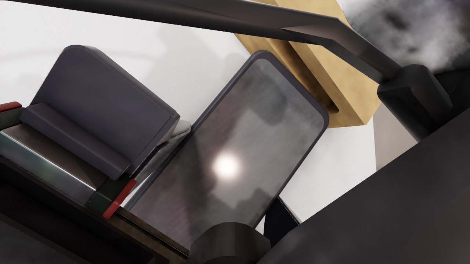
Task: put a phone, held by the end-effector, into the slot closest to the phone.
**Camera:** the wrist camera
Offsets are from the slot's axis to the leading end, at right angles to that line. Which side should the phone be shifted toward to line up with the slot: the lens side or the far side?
the lens side
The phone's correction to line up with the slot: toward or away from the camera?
Toward
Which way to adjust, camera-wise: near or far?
Near.
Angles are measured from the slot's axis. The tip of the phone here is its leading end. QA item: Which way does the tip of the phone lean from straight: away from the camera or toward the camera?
The tip leans 9° toward the camera.
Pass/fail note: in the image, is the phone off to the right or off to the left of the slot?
Off to the right
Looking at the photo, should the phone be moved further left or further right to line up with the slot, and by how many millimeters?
Further left, 4.1 mm
